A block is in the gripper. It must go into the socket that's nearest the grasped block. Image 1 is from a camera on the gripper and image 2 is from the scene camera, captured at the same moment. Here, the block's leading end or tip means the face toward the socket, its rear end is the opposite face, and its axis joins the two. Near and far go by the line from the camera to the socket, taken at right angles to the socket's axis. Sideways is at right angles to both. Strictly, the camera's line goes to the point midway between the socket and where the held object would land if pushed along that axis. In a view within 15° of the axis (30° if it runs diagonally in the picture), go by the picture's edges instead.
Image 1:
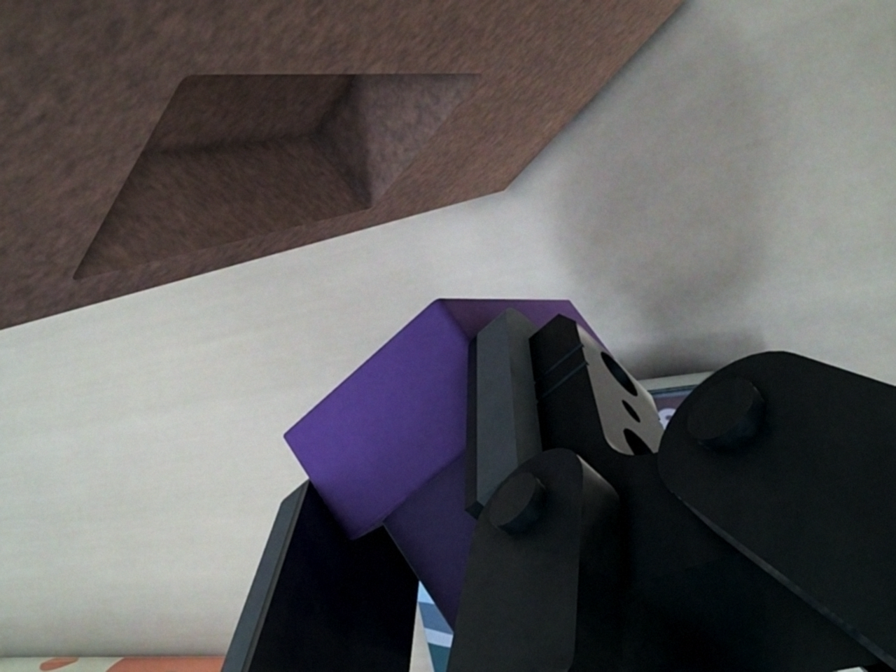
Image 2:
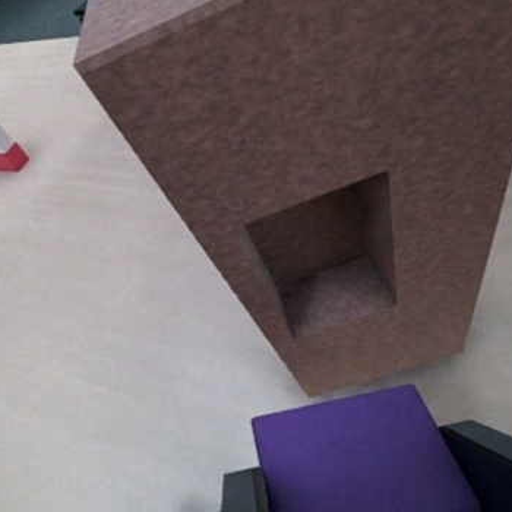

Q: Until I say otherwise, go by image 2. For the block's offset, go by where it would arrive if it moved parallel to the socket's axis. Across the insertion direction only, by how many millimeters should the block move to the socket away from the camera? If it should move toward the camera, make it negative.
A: -22.0 mm

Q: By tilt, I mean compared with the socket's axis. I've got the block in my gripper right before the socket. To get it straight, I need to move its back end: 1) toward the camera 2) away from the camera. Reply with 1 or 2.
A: 2

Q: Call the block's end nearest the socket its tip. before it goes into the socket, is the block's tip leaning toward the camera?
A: no

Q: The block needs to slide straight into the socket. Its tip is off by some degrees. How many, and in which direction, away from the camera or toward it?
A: 6.8 degrees, away from the camera.

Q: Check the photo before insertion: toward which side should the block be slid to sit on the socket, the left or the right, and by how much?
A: The right, 16.7 mm

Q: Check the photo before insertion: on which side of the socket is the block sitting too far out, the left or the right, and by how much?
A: The left, 16.7 mm

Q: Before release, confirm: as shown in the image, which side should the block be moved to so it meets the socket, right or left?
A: Right
